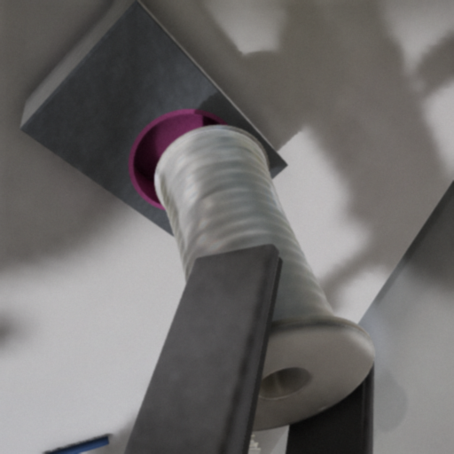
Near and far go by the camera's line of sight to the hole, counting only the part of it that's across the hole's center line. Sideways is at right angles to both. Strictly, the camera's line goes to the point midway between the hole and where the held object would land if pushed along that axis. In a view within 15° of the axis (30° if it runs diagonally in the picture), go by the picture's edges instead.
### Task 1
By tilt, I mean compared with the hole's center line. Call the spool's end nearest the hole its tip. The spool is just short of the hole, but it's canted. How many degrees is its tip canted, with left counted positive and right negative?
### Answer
-5°
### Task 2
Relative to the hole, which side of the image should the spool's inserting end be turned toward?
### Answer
Left
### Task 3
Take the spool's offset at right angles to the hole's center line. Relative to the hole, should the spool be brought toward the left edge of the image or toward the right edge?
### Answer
It should be brought toward the left edge.
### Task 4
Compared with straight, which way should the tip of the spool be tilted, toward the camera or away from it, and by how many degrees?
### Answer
Away from the camera, 2°
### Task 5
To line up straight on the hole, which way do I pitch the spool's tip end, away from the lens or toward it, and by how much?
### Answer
Away from the lens, 2°
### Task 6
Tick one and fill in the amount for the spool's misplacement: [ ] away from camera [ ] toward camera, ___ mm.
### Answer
Toward camera, 6 mm
